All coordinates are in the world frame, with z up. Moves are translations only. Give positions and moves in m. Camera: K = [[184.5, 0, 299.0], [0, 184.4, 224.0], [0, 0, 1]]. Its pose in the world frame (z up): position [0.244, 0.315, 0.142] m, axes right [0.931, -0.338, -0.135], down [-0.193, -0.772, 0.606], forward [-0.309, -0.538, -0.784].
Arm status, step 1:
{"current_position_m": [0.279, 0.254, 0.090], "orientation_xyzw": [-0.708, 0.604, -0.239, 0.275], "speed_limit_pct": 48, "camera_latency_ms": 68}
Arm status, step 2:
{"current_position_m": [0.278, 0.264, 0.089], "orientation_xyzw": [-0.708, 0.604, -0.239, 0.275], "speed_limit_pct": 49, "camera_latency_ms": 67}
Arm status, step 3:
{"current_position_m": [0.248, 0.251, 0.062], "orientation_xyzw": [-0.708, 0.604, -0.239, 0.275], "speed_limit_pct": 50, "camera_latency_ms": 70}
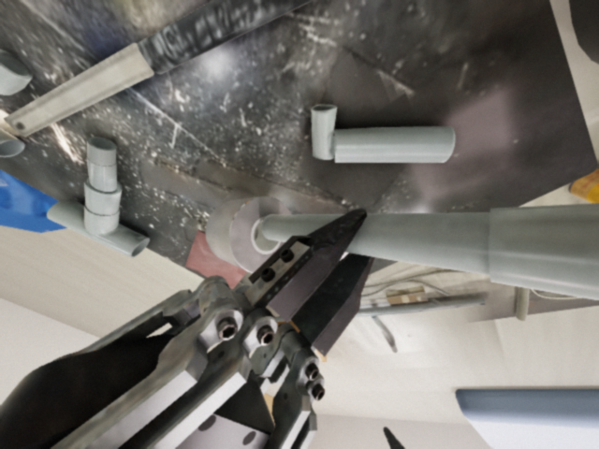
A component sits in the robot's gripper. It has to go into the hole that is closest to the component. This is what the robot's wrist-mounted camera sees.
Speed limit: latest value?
50%
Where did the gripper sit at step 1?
[0.279, 0.254, 0.090]
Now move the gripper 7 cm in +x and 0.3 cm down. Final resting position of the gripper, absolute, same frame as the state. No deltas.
[0.318, 0.251, 0.059]
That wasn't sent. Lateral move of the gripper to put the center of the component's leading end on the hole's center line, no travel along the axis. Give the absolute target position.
[0.245, 0.247, 0.067]
